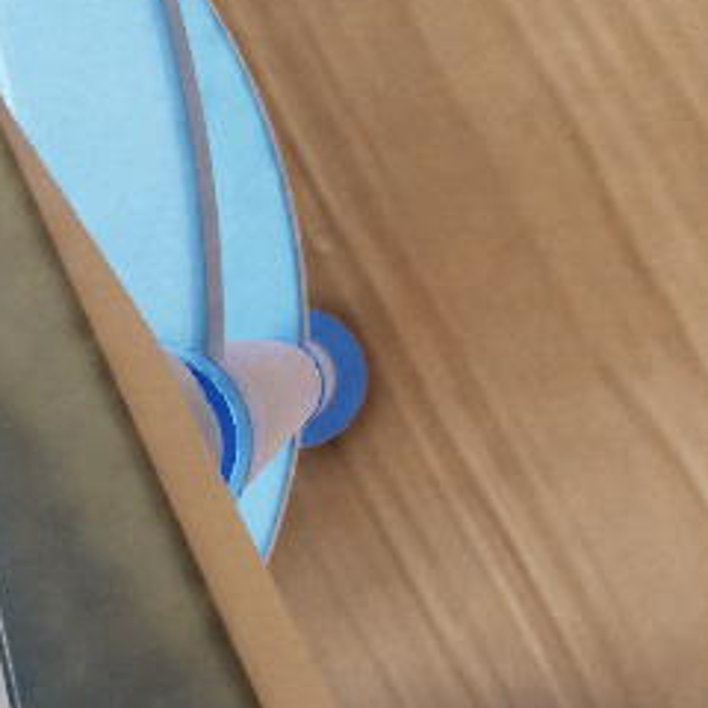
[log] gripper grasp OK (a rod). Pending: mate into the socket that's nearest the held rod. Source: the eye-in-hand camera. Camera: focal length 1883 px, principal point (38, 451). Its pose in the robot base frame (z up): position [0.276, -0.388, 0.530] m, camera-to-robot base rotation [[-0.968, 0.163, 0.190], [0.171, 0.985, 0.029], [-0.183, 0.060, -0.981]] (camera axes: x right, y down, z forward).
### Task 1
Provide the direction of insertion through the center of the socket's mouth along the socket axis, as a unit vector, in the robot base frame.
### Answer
[0.00, 0.00, -1.00]
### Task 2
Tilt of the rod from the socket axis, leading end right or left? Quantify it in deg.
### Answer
Can't tell exactly from this view: somewhere between 5 degrees left and 26 degrees right. I'd look again from closer, or from another side.
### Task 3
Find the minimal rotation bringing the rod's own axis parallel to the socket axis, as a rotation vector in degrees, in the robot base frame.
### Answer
[-7, -3, 0]
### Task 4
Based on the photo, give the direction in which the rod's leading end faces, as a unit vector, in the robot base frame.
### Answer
[-0.05, 0.12, -0.99]
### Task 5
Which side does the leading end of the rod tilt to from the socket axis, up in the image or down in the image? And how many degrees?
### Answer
Can't tell exactly from this view: somewhere between 4 degrees up and 28 degrees down. A closer look or another angle would help.
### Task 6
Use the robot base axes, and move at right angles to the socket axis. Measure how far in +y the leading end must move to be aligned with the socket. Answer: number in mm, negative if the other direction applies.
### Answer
0
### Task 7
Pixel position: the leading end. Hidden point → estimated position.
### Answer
(142, 449)
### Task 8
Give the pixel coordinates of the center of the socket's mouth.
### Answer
(146, 444)
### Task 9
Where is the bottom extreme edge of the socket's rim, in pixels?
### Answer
(146, 534)
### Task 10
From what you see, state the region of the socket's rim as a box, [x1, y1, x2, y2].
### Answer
[56, 352, 237, 534]
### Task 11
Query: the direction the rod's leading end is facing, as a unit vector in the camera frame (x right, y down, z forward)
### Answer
[0.25, 0.05, 0.97]
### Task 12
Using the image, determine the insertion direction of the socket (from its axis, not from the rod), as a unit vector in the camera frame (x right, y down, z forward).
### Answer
[0.18, -0.06, 0.98]
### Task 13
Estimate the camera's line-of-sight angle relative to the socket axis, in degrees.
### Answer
8 degrees
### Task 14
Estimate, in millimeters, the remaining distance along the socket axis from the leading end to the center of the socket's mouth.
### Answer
Unclear from nearly end-on: about 0 to 10 mm. A look from the side would settle it.
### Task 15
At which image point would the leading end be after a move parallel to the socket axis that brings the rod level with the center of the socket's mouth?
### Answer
(147, 447)
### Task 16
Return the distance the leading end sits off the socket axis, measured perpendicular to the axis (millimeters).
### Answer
0 mm
